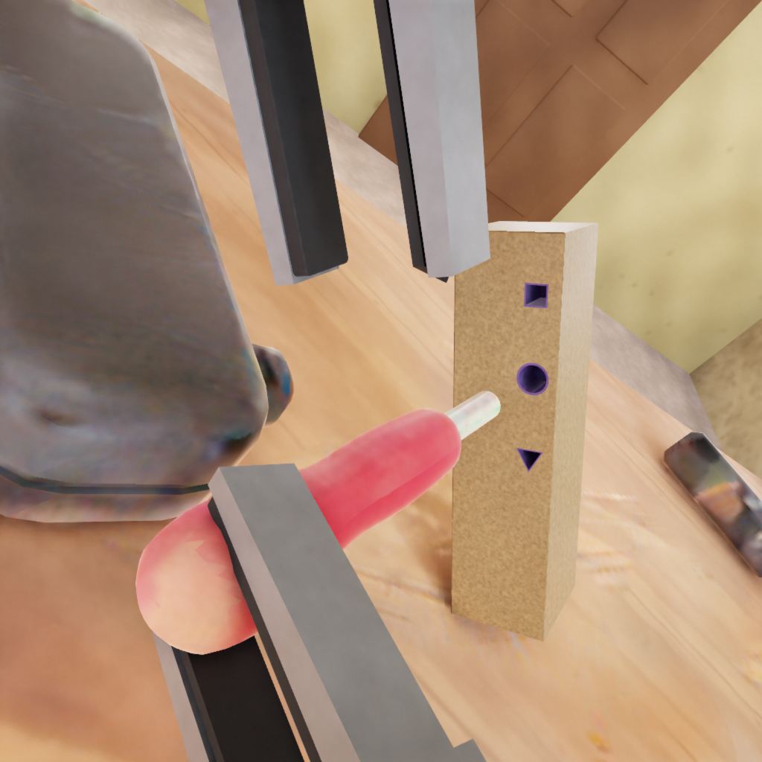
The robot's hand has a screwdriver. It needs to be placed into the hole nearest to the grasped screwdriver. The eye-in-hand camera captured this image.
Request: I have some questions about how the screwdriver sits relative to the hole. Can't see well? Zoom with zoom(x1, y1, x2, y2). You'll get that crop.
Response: zoom(420, 300, 590, 470)
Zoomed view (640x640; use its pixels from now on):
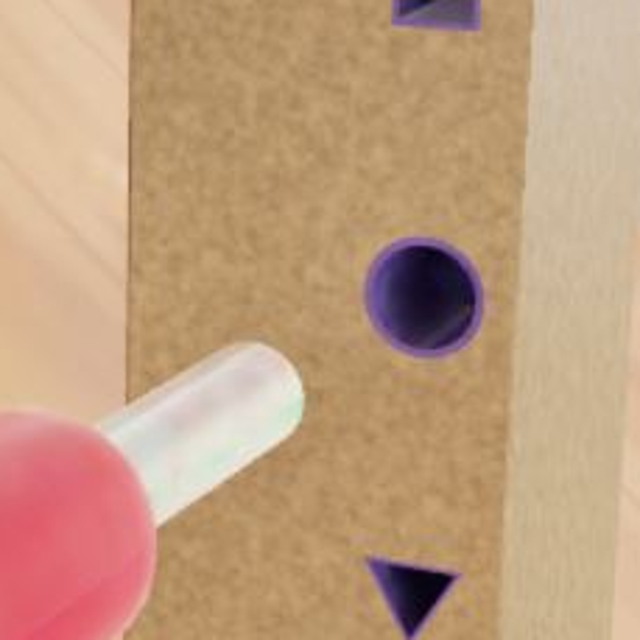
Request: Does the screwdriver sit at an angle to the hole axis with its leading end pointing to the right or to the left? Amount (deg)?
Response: 1.5° right
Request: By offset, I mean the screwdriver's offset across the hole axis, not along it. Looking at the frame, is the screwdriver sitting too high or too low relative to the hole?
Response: Too high
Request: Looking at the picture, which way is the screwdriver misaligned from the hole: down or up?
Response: Up
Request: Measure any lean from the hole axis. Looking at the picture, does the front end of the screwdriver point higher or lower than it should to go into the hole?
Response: lower
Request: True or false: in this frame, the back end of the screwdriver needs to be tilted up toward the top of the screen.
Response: False
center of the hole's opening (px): (423, 297)
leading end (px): (254, 393)
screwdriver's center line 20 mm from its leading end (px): (133, 468)
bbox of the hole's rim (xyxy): [372, 245, 475, 350]
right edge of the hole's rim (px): (476, 305)
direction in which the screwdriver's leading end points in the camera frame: [0.52, -0.22, 0.83]
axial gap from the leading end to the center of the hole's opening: 34.7 mm
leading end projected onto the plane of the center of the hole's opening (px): (412, 275)
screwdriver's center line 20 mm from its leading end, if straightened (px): (140, 478)
